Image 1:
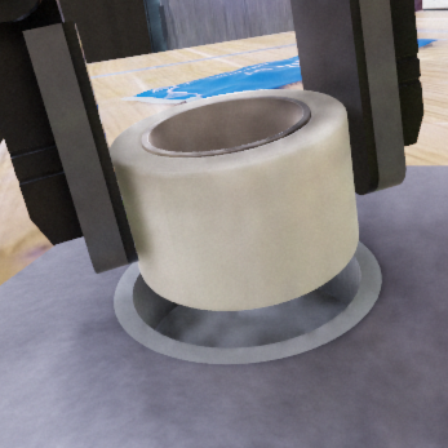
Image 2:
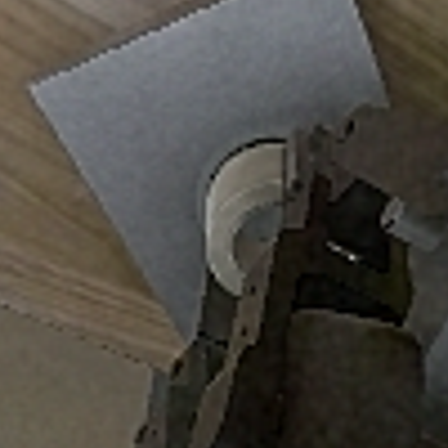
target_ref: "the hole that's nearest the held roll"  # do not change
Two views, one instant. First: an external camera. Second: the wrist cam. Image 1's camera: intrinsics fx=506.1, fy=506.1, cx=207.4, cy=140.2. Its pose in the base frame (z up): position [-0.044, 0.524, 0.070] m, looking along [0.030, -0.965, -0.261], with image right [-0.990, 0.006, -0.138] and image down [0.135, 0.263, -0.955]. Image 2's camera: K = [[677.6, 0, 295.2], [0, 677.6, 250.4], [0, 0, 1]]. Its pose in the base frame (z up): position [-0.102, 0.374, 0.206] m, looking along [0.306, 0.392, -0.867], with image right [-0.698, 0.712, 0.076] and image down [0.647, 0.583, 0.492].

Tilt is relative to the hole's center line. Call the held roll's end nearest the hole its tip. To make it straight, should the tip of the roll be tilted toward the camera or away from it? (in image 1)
The tip should be tilted 3.9° toward the camera.
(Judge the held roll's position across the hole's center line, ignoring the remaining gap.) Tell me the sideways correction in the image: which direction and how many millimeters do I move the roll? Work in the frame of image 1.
Left, 1 mm
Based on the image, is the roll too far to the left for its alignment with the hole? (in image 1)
No
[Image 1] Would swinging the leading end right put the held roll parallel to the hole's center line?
no
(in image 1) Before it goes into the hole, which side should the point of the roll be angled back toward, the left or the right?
It should be angled back toward the left.
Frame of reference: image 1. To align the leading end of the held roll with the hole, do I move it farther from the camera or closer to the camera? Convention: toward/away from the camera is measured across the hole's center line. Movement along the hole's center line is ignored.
closer
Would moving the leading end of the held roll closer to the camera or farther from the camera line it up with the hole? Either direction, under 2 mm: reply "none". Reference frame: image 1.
none
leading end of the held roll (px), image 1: (246, 240)
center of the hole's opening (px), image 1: (244, 273)
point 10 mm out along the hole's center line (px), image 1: (237, 223)
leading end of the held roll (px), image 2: (276, 204)
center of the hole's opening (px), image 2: (275, 202)
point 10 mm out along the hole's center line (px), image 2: (277, 217)
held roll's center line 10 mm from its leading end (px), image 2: (278, 222)
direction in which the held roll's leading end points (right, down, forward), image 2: [-0.09, -0.56, 0.82]
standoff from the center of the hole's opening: 6 mm
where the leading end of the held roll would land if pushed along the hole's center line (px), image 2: (275, 196)
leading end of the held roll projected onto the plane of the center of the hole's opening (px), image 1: (249, 268)
